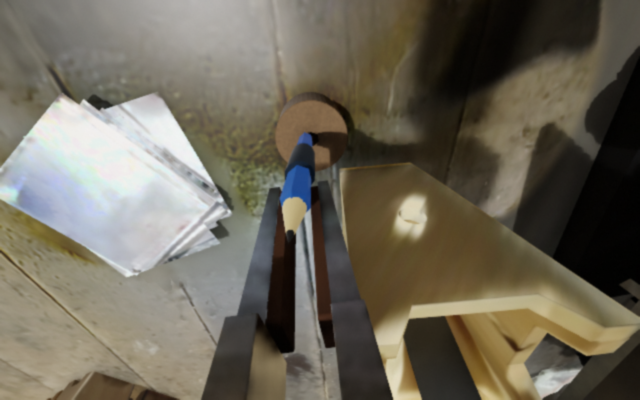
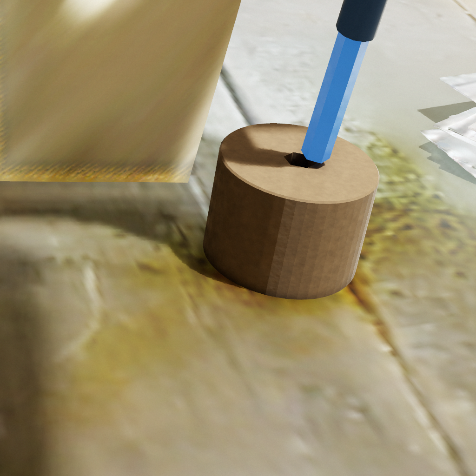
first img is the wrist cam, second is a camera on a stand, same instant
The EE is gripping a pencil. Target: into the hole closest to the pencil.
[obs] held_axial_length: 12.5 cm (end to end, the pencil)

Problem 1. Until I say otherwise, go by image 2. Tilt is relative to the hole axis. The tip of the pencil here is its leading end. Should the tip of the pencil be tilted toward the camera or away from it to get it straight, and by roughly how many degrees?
Toward the camera, 7°
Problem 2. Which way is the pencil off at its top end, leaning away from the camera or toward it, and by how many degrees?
Toward the camera, 7°
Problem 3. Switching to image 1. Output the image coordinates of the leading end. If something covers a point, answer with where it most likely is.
(305, 139)
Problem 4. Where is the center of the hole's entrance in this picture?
(311, 139)
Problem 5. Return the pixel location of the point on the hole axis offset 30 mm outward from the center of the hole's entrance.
(313, 155)
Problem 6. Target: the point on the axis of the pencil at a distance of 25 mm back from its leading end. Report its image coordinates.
(304, 146)
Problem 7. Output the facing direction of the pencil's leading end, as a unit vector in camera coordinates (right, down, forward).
[-0.03, -0.41, 0.91]
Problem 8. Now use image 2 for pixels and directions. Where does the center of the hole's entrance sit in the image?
(300, 160)
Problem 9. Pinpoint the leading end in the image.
(315, 154)
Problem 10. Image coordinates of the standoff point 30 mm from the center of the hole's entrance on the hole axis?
(318, 73)
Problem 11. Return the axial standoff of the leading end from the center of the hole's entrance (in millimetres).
2.8
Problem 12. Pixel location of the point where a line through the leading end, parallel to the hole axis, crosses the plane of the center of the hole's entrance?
(313, 162)
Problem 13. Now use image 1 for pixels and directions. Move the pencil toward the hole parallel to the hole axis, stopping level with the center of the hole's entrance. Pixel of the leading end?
(305, 137)
